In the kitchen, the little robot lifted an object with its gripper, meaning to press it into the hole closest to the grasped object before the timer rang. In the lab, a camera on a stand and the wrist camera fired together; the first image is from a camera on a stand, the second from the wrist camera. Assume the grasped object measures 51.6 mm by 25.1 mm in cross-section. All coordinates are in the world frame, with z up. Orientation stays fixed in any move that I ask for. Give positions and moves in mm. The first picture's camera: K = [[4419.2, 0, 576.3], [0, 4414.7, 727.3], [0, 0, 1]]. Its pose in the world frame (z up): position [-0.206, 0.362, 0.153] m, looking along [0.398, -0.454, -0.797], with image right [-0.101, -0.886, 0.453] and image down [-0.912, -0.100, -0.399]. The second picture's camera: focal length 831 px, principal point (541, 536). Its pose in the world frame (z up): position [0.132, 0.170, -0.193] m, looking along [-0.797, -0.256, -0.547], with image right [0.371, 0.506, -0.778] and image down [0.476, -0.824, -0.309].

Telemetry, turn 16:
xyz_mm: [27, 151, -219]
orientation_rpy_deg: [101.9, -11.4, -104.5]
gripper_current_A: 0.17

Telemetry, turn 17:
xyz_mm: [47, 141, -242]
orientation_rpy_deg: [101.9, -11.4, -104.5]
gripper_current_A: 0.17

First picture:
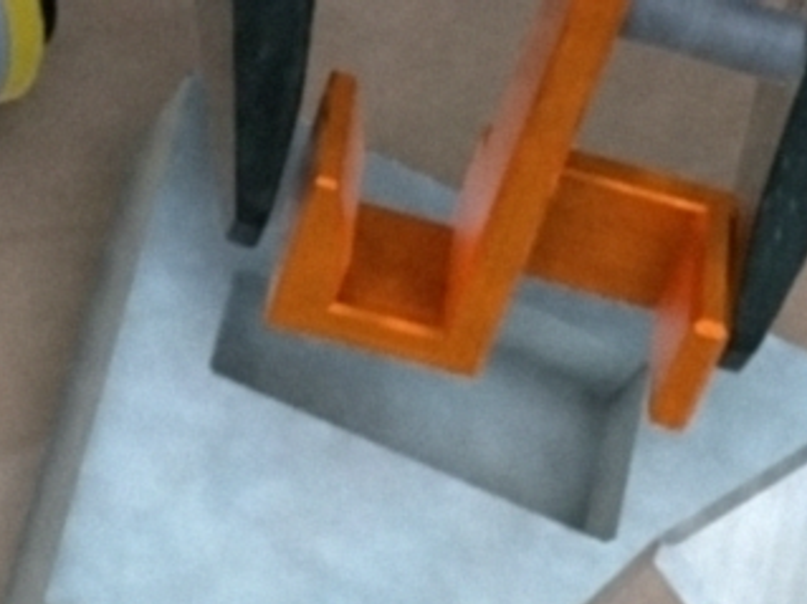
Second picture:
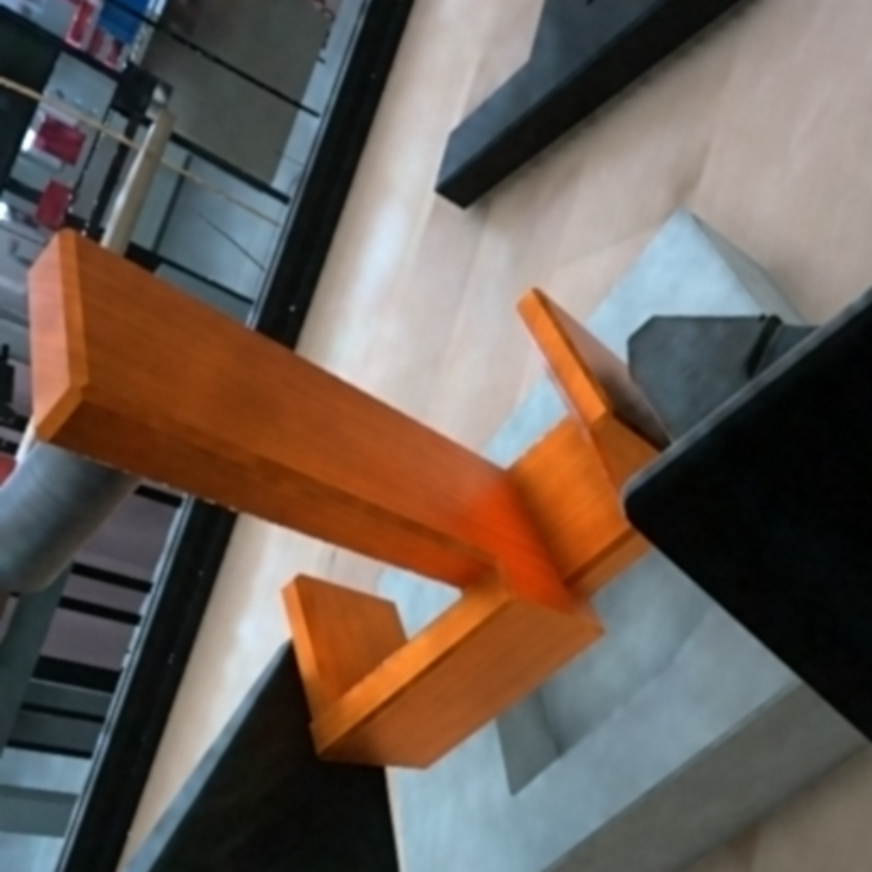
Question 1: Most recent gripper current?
0.17 A
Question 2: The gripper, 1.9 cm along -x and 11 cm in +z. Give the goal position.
[28, 141, -132]
